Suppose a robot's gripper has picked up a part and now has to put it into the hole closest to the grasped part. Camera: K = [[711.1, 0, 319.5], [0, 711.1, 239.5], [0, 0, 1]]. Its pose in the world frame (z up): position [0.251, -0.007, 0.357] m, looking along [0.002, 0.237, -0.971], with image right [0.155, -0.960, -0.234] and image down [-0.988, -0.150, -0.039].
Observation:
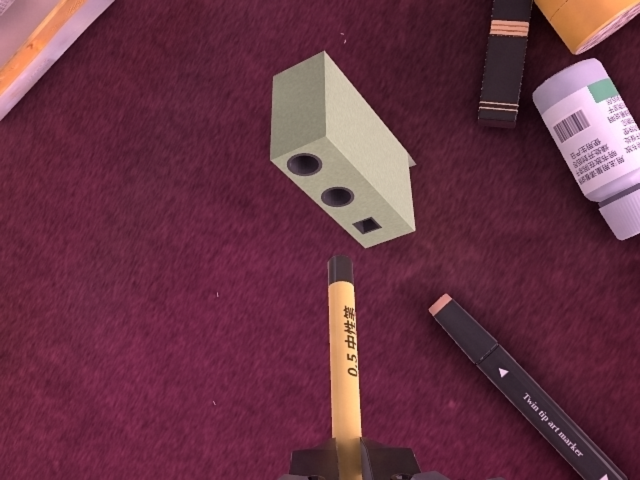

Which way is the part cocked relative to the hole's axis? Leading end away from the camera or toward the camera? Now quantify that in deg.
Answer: Away, 2 degrees

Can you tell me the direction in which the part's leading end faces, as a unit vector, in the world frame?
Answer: [0.80, 0.28, -0.53]

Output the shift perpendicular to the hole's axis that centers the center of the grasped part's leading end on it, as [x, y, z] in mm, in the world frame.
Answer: [2.2, -0.2, 3.5]

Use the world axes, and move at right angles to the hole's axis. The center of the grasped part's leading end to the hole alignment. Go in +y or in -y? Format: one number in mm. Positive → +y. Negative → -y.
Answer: -0.2

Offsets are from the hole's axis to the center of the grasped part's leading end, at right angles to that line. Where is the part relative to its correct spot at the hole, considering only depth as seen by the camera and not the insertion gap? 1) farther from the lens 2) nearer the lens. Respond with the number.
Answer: 1

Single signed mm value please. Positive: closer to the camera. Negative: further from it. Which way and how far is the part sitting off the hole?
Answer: -4.1

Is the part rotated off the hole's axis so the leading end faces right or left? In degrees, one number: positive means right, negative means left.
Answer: 0
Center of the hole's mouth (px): [337, 197]
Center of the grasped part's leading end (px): [340, 260]
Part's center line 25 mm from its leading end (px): [342, 319]
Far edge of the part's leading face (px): [340, 267]
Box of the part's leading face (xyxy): [327, 253, 352, 267]
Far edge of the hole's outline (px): [337, 205]
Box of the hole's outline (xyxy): [324, 188, 351, 205]
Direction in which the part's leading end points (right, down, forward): [-0.02, -0.81, 0.58]
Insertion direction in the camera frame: [-0.01, -0.83, 0.56]

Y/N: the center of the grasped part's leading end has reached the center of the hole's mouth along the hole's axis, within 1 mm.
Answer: No
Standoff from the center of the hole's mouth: 26.5 mm
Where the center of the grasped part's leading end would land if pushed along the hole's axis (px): [338, 203]
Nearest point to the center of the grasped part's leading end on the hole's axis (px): [339, 254]
